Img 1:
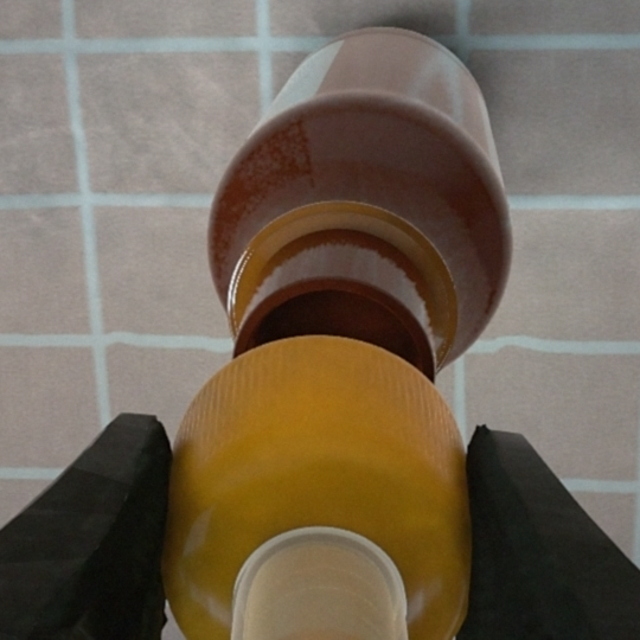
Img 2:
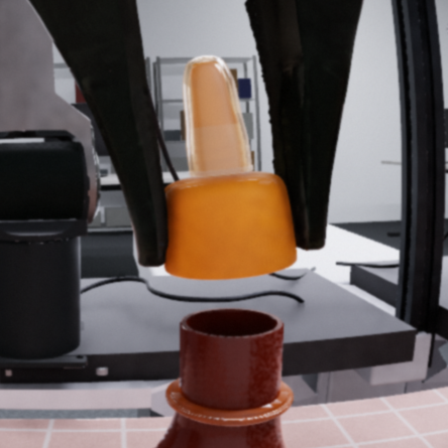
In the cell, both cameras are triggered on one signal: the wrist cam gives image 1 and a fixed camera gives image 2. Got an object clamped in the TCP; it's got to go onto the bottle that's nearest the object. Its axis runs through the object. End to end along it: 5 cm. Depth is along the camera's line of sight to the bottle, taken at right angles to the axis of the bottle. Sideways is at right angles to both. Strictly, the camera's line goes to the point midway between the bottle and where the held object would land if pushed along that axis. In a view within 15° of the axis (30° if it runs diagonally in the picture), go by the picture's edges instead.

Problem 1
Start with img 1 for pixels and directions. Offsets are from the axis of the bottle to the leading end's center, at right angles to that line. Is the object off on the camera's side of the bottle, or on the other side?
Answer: the other side
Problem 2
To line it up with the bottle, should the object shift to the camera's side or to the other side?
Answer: the camera's side
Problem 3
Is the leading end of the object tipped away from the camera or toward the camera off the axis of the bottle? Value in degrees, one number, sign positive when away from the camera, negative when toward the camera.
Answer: 0
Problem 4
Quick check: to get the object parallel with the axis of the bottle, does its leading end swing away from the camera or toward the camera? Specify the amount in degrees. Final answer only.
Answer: 0°
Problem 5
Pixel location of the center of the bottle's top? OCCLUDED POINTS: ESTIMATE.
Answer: (332, 373)
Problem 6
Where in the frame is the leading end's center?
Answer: (319, 467)
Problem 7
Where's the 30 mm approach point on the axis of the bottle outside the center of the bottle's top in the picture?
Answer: (304, 515)
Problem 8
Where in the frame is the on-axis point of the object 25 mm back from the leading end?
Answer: (313, 621)
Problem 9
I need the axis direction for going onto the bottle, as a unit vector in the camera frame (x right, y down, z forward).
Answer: [0.08, -0.26, 0.96]
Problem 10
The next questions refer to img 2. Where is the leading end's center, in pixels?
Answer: (231, 264)
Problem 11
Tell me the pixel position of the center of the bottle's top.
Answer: (232, 321)
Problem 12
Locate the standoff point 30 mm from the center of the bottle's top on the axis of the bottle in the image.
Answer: (233, 193)
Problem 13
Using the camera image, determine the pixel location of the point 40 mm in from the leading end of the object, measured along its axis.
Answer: (213, 96)
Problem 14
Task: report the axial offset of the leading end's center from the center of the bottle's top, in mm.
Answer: 12.6 mm
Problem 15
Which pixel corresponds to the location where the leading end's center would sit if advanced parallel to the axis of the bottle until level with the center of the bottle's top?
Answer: (229, 315)
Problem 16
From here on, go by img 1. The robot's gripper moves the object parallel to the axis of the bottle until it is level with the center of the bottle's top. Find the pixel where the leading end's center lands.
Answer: (329, 413)
